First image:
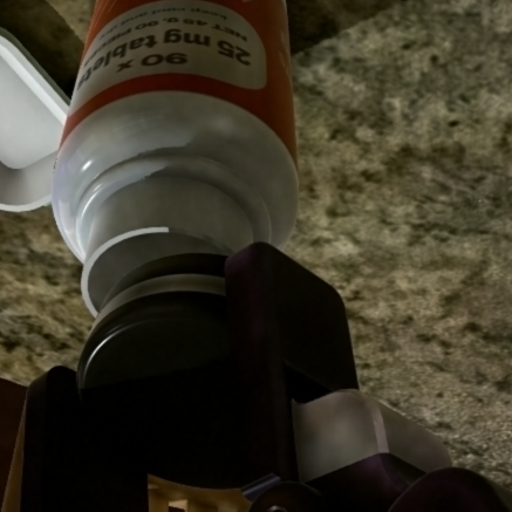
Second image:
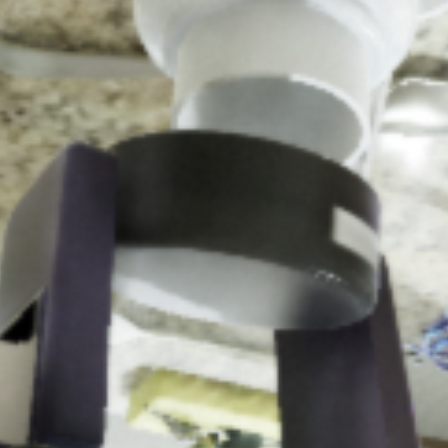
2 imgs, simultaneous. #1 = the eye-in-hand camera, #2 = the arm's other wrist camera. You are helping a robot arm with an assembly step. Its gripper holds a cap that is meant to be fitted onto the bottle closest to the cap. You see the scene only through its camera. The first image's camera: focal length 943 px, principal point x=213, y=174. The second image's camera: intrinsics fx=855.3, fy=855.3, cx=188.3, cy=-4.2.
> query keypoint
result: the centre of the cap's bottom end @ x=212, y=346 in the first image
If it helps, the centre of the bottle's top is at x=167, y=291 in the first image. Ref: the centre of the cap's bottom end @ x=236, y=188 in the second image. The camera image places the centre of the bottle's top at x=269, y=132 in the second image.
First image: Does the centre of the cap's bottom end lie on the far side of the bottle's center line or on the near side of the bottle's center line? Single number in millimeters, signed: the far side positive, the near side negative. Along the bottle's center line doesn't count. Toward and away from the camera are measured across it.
-3.0

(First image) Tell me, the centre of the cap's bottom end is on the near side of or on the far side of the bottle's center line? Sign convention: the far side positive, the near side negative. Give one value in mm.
-3.0

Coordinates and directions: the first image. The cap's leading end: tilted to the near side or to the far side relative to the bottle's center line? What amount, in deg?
Far side, 6 degrees

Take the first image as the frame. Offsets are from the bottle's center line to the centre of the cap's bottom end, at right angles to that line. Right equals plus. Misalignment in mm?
8.5 mm

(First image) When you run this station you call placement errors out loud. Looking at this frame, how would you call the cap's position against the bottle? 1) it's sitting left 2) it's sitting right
2

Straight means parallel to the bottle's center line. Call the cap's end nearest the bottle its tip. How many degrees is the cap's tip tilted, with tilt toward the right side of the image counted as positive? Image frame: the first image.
8°

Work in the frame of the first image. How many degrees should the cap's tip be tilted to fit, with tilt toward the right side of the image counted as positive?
-8°

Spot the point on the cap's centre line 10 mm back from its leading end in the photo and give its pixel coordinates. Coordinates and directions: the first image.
x=202, y=388

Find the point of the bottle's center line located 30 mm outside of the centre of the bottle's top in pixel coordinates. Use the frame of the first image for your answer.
x=155, y=428

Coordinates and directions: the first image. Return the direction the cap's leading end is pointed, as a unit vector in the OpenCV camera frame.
[0.17, -0.53, 0.83]

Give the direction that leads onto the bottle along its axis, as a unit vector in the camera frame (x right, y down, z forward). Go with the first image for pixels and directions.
[0.03, -0.63, 0.78]

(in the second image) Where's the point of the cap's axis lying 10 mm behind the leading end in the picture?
x=226, y=259

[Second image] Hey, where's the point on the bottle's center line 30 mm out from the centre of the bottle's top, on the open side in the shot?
x=262, y=319

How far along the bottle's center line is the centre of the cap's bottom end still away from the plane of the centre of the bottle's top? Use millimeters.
14.9 mm

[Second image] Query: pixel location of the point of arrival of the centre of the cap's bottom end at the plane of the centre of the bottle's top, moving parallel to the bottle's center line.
x=241, y=101

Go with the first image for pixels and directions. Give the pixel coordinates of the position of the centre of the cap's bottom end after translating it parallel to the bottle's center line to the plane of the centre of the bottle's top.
x=215, y=282

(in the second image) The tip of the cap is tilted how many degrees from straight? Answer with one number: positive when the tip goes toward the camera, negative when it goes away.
+9°

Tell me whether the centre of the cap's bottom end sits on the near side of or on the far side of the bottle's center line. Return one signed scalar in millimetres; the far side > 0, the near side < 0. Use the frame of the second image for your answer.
-7.8

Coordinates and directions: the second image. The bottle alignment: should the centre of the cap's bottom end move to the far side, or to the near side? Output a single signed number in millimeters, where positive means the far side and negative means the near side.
7.8

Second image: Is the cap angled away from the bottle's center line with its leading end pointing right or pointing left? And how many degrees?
Right, 4 degrees

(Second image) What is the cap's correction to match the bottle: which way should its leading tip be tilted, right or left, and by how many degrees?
Left, 4 degrees
